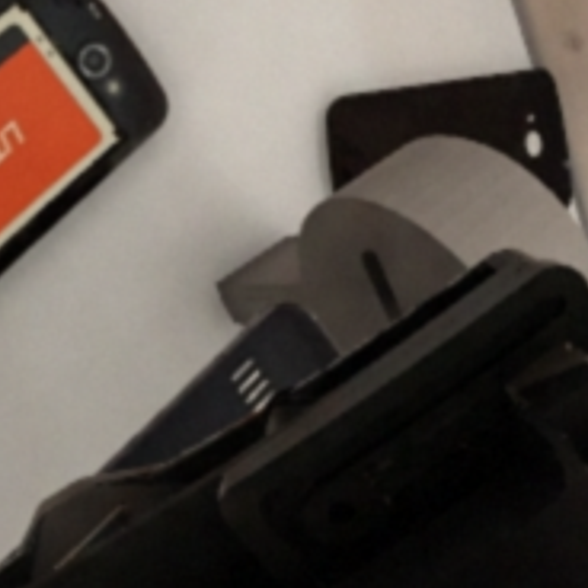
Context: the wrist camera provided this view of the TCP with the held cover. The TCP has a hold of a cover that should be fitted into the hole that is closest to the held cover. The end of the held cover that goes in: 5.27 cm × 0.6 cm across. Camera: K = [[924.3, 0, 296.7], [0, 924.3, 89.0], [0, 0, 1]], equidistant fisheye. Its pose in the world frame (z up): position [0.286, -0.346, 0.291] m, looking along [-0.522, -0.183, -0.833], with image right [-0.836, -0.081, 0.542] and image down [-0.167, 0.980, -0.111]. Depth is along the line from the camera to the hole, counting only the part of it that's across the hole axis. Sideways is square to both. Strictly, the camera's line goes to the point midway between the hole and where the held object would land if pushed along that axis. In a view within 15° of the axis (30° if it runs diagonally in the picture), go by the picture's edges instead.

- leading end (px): x=342, y=363
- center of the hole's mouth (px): x=404, y=337
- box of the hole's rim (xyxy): [361, 250, 447, 416]
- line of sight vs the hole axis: 61°
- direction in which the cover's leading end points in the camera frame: [0.59, -0.48, 0.65]
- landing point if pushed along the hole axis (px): x=390, y=325

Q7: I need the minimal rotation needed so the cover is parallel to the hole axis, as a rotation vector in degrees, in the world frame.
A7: [-5, 8, -5]

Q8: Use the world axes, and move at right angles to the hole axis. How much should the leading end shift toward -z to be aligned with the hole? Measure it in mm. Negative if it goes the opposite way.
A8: -4.0

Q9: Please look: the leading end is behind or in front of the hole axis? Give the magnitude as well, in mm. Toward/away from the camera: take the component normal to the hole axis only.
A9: behind, 1.9 mm

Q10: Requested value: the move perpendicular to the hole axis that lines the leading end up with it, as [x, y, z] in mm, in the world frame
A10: [-1.9, 2.8, 4.0]

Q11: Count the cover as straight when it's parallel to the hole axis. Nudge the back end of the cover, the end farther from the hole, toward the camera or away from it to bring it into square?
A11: Away from it

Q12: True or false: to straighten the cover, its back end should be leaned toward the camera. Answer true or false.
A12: false

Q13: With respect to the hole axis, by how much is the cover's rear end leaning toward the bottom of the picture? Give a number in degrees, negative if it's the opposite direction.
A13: 9

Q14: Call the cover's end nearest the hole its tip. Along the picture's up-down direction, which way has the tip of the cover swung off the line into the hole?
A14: Upward

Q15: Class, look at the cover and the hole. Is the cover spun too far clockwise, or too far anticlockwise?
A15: anticlockwise

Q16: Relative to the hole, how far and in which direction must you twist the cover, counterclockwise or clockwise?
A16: Twist it 5° clockwise.
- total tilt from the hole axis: 11°
